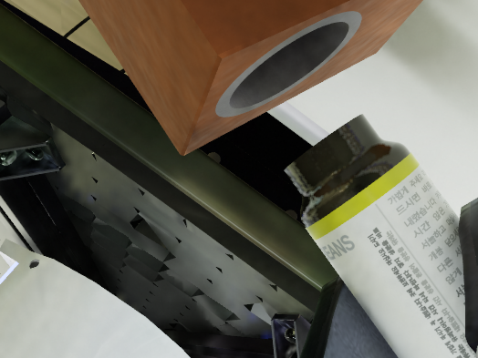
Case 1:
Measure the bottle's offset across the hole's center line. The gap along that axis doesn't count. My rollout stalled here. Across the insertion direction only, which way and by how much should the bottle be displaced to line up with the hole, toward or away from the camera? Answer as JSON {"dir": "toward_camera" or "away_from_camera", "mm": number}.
{"dir": "toward_camera", "mm": 3}

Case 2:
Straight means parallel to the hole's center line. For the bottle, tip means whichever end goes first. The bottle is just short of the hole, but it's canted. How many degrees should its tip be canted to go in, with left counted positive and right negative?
-2°

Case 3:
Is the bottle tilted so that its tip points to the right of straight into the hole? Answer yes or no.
no

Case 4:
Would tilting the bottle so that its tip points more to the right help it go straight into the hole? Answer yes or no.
yes

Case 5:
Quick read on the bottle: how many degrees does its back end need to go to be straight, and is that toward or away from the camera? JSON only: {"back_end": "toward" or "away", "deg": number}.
{"back_end": "toward", "deg": 2}

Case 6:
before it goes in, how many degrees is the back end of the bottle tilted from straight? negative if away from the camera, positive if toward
-2°

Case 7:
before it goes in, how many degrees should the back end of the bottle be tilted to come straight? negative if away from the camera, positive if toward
+2°

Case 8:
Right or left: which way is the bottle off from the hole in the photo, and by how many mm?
Left, 3 mm

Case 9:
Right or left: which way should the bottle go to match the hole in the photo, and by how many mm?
Right, 3 mm
